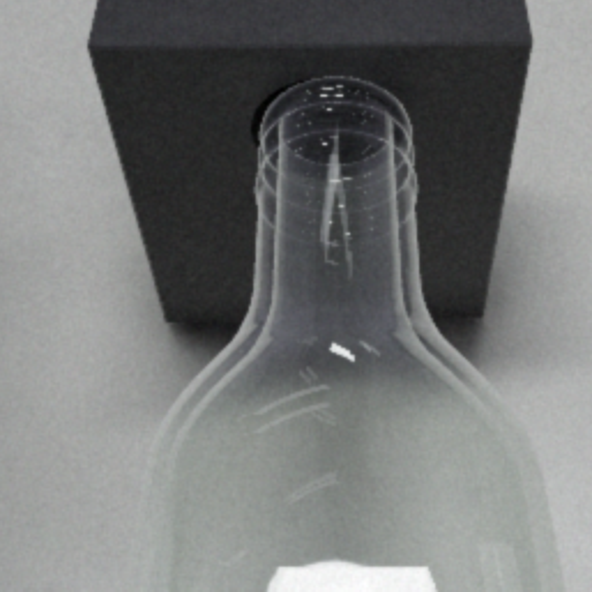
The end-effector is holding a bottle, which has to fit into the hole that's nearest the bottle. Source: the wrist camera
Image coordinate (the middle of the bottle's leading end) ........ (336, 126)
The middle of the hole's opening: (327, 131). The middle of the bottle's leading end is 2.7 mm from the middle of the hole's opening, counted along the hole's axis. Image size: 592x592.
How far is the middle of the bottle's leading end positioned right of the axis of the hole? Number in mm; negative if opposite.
2
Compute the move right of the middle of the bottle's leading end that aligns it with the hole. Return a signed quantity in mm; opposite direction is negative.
-2
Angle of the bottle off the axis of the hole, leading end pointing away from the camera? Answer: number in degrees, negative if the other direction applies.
1
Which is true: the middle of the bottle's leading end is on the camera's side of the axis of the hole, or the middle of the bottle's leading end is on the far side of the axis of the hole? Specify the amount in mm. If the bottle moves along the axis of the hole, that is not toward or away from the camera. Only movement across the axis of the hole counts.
camera's side, 5 mm
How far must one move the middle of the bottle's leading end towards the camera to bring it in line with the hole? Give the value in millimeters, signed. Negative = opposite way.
-5
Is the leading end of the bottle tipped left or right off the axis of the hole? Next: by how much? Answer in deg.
0°
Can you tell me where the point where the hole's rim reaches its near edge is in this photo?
(327, 77)
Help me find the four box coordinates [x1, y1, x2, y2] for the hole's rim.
[251, 77, 404, 179]
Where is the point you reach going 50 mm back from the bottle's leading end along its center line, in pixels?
(337, 347)
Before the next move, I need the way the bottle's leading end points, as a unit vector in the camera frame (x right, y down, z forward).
[-0.03, -0.75, 0.66]
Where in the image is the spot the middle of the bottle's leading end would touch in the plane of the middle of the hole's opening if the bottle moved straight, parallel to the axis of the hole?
(335, 115)
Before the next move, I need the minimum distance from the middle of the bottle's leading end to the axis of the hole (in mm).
5 mm
